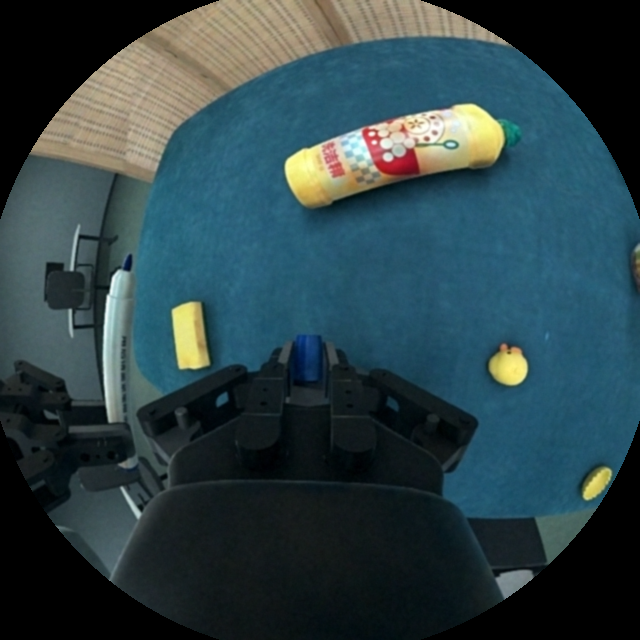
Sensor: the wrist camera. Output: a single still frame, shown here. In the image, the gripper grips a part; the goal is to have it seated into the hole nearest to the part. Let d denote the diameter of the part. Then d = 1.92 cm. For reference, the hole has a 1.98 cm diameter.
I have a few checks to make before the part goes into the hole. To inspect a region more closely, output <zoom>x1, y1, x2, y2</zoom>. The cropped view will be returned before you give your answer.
<zoom>250, 310, 350, 410</zoom>
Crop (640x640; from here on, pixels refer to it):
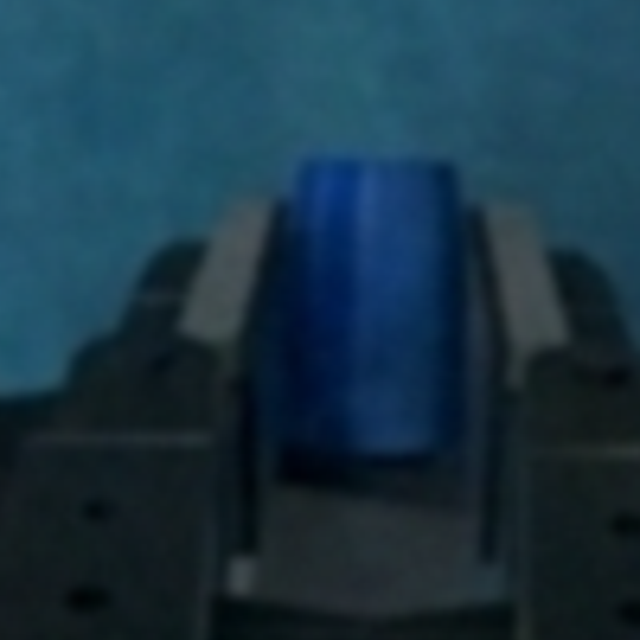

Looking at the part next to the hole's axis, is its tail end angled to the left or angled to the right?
left

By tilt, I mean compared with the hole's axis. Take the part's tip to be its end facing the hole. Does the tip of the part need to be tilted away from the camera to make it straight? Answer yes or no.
yes

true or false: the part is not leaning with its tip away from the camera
true

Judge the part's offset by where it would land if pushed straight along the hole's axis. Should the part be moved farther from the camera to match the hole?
Yes
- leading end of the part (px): (372, 438)
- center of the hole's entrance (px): (363, 424)
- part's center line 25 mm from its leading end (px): (376, 198)
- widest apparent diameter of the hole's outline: 176 px
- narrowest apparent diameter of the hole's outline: 70 px
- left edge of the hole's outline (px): (277, 401)
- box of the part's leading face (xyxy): [279, 423, 464, 455]
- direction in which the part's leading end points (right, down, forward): [-0.02, 1.00, -0.08]
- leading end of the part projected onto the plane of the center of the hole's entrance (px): (363, 472)
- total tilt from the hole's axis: 19°
